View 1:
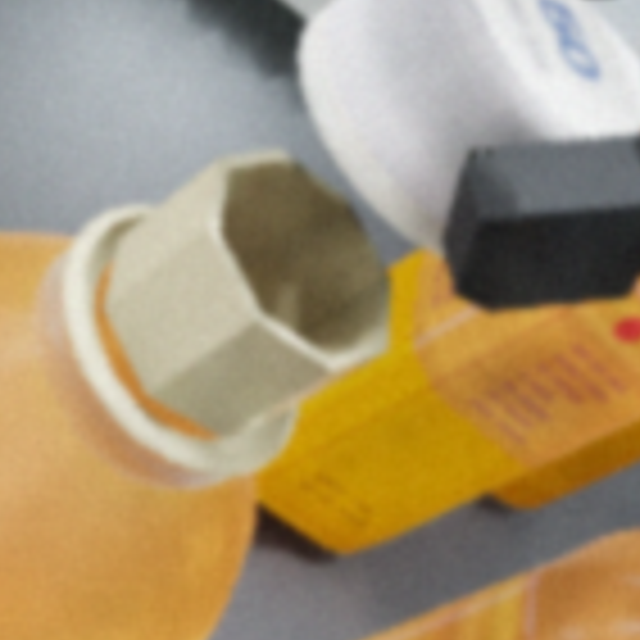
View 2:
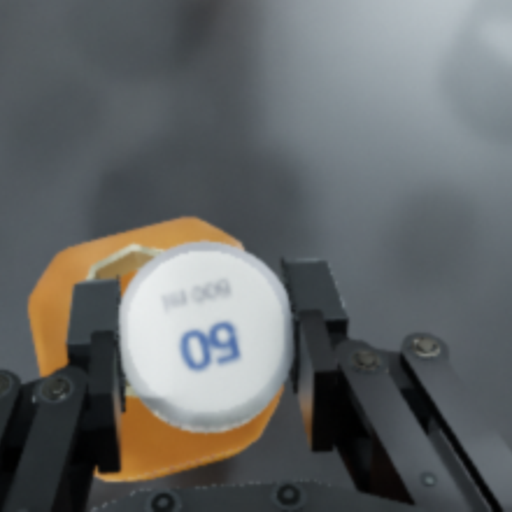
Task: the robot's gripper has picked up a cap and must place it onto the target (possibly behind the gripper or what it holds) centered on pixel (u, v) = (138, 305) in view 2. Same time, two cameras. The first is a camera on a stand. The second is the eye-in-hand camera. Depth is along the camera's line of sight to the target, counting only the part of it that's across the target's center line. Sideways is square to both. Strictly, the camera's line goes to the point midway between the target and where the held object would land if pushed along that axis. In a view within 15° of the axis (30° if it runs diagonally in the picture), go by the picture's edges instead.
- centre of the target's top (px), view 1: (305, 255)
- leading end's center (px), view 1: (408, 133)
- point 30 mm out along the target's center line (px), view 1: (528, 105)
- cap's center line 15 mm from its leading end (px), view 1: (511, 60)
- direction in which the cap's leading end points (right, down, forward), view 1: [-0.66, 0.35, 0.67]
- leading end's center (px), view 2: (205, 345)
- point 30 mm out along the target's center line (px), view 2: (127, 277)
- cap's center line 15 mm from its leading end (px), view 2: (205, 333)
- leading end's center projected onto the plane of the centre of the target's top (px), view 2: (205, 351)
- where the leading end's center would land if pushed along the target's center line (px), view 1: (348, 175)
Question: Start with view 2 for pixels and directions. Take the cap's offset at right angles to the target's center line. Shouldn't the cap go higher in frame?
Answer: Yes
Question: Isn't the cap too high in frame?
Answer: No
